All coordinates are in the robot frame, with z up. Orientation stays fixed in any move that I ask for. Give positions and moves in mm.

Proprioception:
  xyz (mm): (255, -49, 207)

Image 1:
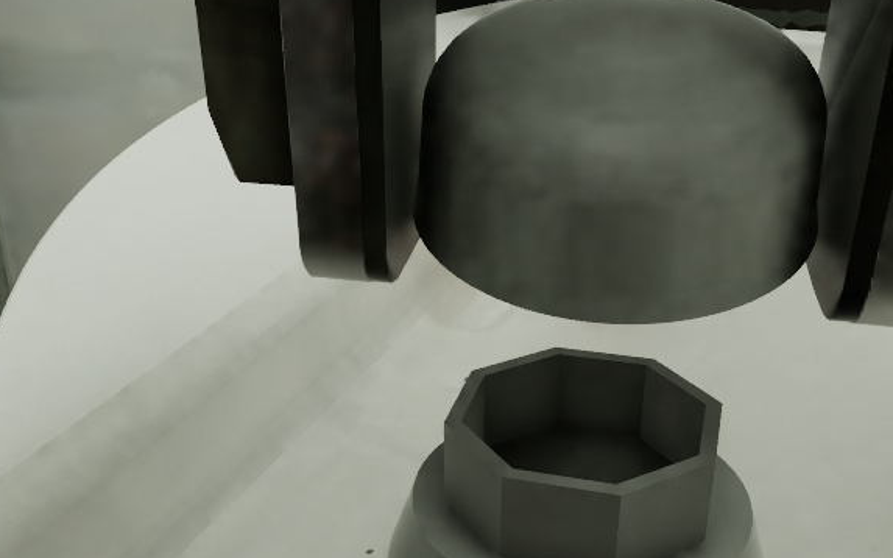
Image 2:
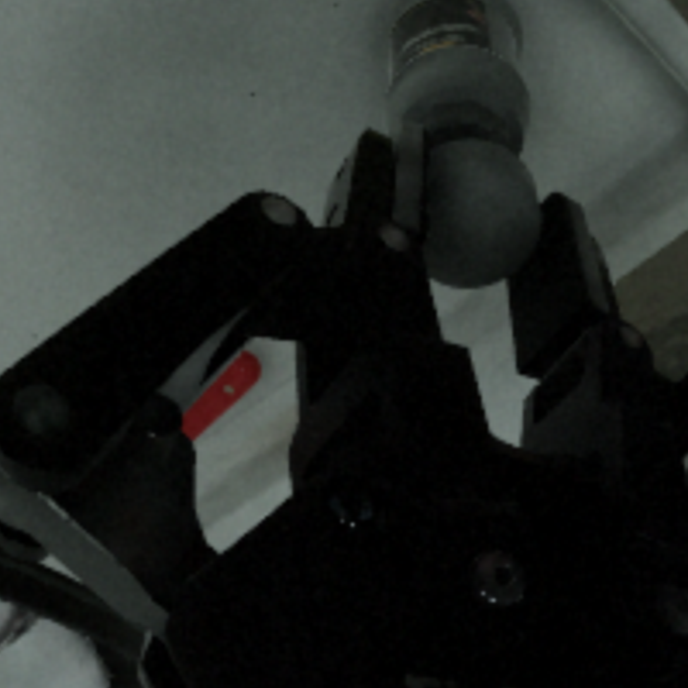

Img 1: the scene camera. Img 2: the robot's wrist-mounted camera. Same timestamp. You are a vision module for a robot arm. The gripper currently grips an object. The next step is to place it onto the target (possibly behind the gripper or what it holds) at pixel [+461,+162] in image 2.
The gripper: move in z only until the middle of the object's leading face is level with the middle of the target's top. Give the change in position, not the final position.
(0, 0, -20)

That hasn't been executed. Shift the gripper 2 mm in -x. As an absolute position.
(253, -49, 207)
